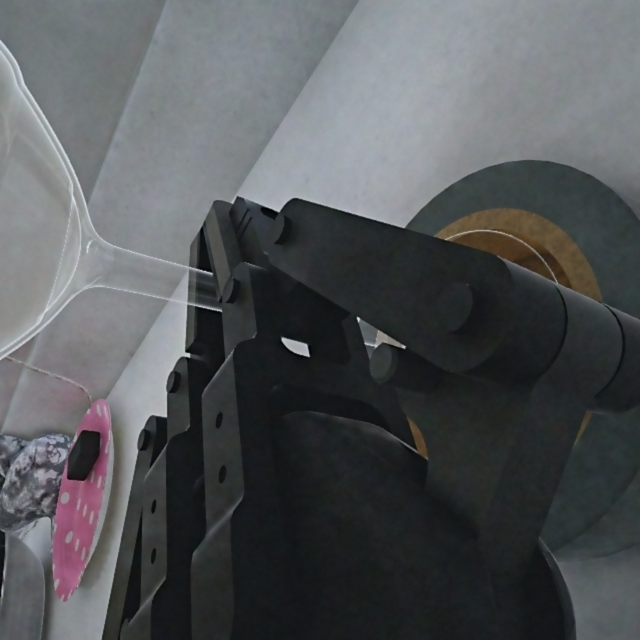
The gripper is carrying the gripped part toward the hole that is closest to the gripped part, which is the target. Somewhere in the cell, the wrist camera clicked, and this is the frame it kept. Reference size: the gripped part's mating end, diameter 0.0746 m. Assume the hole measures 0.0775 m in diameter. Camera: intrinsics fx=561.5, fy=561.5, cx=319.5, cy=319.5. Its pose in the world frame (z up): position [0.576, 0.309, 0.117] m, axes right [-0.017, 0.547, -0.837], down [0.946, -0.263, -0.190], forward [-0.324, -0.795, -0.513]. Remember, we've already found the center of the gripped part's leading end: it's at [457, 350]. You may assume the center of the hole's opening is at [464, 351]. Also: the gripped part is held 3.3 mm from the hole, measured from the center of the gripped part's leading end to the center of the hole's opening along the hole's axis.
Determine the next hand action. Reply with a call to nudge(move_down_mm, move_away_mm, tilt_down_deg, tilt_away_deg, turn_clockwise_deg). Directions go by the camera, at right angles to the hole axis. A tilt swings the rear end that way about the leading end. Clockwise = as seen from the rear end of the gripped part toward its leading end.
nudge(-0.3, 0.3, 0, 2, 0)
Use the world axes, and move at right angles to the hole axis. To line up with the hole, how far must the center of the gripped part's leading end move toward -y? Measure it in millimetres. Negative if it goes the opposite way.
0.2
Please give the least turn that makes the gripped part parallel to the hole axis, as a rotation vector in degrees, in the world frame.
[1, 0, 0]
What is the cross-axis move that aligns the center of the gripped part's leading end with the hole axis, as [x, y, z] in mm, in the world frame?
[-0.4, -0.2, 0.0]
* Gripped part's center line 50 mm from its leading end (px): [323, 319]
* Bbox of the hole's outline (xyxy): [384, 228, 581, 481]
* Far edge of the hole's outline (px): [388, 334]
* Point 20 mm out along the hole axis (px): [416, 340]
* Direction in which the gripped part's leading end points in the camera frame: [0.82, 0.19, 0.54]
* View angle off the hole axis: 44.3°
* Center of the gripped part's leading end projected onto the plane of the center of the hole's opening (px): [465, 352]
